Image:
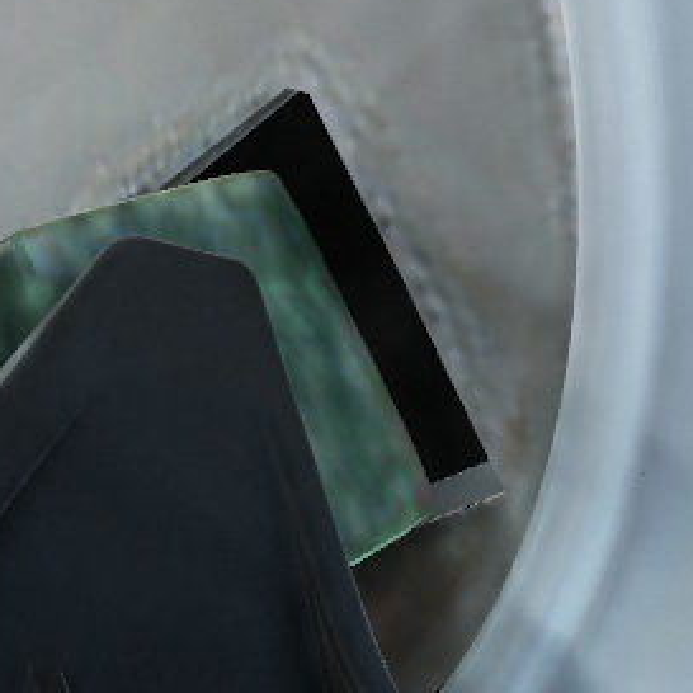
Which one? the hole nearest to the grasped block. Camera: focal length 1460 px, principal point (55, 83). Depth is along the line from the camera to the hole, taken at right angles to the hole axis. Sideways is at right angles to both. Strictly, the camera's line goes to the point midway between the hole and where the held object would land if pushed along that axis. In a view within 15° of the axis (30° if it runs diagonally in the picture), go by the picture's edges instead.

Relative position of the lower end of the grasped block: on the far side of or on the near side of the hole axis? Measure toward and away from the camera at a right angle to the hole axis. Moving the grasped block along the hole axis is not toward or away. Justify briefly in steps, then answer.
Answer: Leading end at (236, 389), hole at (260, 355)
Gap along the axis ≈ 2.1 mm
Pushed straight in, it lands at (253, 382)
Its miss has a component of 16.0 px to the far side
Scale that way ≈ 7.82 px/mm
Offset = 16.0 / 7.82 = 2.0 mm
Answer: Far side

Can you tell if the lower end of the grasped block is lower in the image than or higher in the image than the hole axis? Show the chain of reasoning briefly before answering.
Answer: Leading end at (236, 389), hole at (260, 355)
Gap along the axis ≈ 2.1 mm
Pushed straight in, it lands at (253, 382)
Its miss has a component of 22.9 px toward the bottom of the picture
Scale that way ≈ 12.11 px/mm
Offset = 22.9 / 12.11 = 1.9 mm
Answer: Lower

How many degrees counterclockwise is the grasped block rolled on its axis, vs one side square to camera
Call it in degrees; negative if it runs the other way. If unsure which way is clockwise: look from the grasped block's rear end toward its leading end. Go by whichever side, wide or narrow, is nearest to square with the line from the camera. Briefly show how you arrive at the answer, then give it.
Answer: Across its leading end, its midline runs from (164, 231) to (314, 557)
Square to the camera, that would run from (169, 228) to (308, 559)
So it's rolled about 3° counterclockwise
Answer: 3

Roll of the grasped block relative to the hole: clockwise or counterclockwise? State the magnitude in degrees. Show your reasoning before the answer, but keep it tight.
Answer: Across its leading end, its midline runs from (164, 231) to (314, 557)
Matched to the hole, that would run from (162, 233) to (316, 556)
So it's rolled about 1° clockwise
Answer: 1° clockwise

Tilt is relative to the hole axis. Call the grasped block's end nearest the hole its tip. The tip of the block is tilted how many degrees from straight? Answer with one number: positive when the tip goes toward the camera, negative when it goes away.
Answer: -7°

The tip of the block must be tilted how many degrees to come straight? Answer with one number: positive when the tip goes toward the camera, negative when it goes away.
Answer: +7°
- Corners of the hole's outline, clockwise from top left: (71, 253), (300, 75), (514, 494), (224, 598)
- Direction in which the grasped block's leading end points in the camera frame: [0.71, -0.11, 0.70]
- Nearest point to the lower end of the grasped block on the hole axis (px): (243, 362)
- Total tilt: 7°
